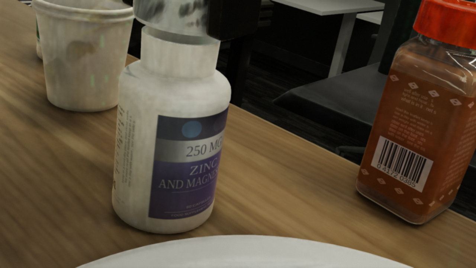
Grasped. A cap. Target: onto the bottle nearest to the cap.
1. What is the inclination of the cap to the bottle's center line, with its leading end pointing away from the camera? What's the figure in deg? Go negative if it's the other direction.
0
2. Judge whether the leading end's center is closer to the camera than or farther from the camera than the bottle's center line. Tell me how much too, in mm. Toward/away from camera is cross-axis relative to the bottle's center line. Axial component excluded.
Farther, 0.3 mm
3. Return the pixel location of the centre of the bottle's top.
[181, 33]
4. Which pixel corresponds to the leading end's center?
[183, 23]
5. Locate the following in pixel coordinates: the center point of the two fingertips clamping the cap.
[187, 23]
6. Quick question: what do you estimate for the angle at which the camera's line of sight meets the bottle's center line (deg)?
76°
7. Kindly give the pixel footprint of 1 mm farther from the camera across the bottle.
0.6
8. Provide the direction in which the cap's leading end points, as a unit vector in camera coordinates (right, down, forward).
[-0.17, 0.89, 0.42]
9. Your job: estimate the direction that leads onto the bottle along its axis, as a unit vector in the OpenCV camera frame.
[-0.16, 0.89, 0.43]
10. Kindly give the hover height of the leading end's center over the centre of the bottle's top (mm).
4.1 mm
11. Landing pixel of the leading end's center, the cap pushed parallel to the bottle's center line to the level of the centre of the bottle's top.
[181, 33]
